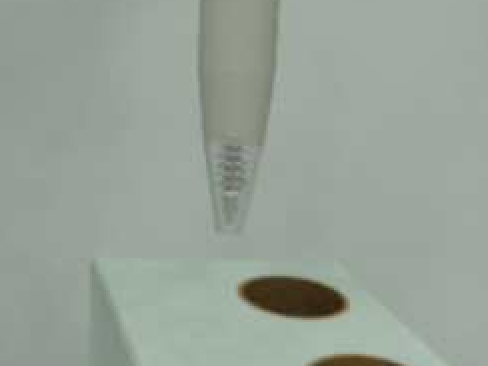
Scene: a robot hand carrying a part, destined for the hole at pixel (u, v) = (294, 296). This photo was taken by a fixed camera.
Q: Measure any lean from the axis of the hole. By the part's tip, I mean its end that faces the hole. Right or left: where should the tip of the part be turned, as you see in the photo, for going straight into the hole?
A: left
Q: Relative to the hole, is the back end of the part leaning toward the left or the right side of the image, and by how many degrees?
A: Toward the left side, 3 degrees
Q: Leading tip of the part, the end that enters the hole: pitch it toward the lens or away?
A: Away
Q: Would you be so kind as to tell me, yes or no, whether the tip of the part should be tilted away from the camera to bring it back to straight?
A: Yes
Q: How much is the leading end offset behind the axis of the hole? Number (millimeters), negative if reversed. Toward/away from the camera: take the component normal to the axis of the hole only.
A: 3
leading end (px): (229, 234)
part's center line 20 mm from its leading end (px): (236, 82)
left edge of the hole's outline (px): (242, 289)
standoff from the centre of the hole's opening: 7 mm
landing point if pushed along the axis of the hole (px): (225, 279)
